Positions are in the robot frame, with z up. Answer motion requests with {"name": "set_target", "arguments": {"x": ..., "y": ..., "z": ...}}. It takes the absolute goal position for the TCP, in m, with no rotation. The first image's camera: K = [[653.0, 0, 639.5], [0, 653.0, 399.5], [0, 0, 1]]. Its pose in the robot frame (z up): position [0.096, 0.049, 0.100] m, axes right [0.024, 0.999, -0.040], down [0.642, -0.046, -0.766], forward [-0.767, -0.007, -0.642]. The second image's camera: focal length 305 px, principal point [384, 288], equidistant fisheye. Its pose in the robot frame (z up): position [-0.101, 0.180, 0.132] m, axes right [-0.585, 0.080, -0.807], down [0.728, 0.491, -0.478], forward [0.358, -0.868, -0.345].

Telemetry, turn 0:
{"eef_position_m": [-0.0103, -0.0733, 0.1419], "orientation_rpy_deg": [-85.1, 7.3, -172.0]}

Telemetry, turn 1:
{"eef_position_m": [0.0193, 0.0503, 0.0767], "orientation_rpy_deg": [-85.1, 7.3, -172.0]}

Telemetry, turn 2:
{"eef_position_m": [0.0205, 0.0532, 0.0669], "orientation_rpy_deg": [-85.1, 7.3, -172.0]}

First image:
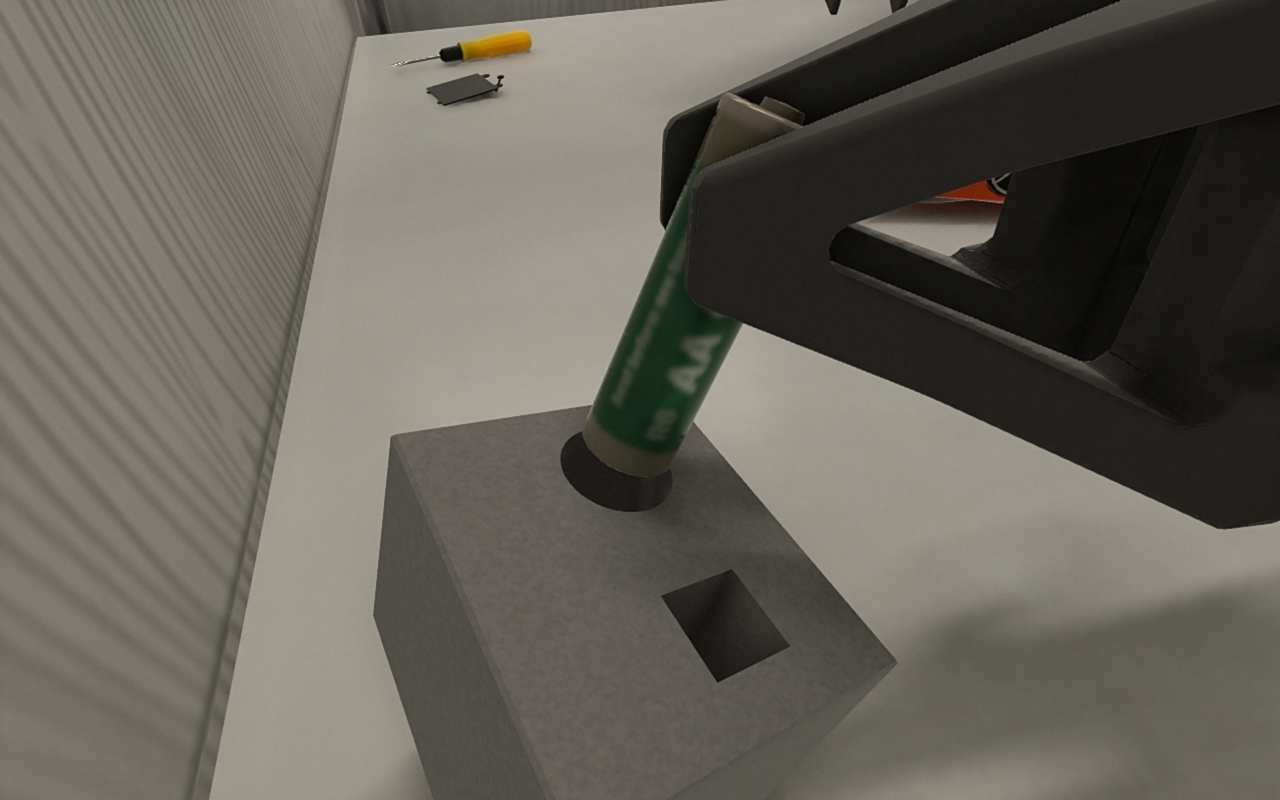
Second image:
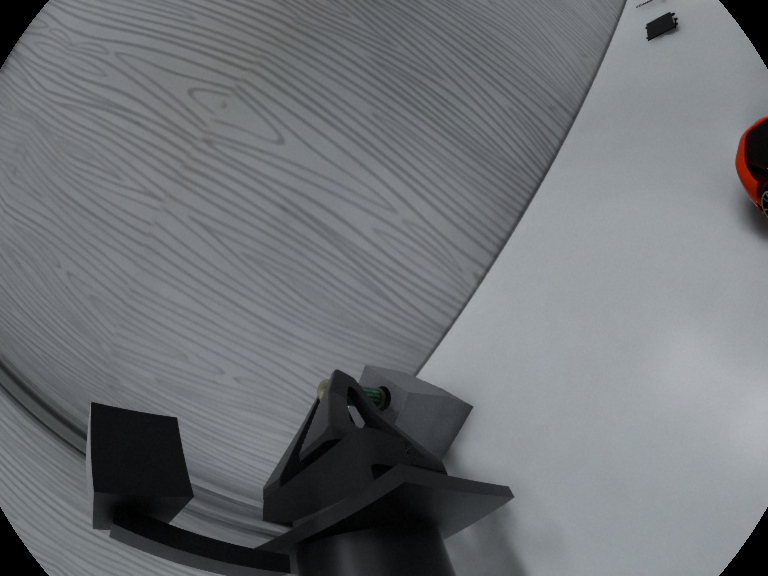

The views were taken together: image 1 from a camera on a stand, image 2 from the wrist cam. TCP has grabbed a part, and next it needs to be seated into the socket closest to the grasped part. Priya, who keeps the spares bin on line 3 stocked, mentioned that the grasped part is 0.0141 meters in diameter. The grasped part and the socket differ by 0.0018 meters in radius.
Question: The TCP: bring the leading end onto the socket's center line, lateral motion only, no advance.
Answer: {"name": "set_target", "arguments": {"x": 0.0206, "y": 0.0531, "z": 0.0670}}
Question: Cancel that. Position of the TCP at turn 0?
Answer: [-0.0103, -0.0733, 0.1419]
